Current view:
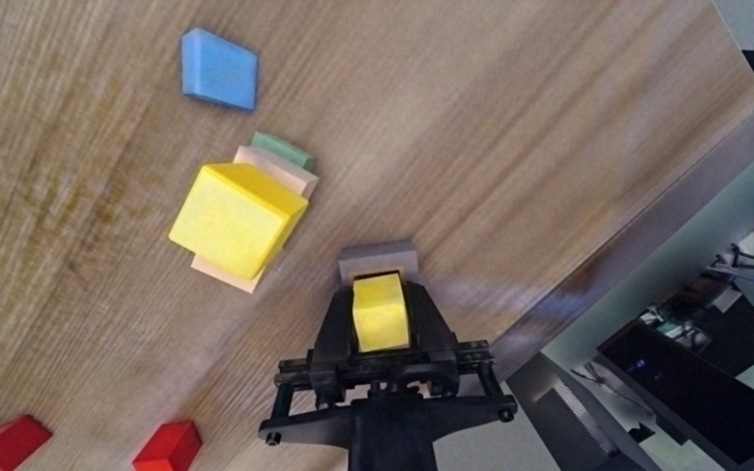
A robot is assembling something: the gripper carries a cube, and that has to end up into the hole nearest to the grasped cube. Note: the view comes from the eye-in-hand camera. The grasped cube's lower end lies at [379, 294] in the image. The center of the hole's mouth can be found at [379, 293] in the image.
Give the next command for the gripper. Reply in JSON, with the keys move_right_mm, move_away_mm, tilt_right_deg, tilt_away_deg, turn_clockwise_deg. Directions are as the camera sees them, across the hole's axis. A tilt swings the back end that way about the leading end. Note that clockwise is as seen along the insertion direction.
{"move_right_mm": -0.2, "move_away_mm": -0.7, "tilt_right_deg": 1, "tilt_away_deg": -4, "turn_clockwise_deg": 3}
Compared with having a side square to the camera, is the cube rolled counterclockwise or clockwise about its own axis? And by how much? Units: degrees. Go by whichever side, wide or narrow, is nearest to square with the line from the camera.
6° counterclockwise
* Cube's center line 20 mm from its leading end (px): [381, 315]
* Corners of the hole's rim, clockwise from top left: [353, 276], [399, 269], [403, 309], [360, 315]
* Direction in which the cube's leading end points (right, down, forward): [-0.04, -0.37, 0.93]
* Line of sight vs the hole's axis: 31°
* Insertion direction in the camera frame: [-0.04, -0.30, 0.95]
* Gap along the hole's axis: 1.2 mm
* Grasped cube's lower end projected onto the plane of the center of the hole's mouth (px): [379, 294]
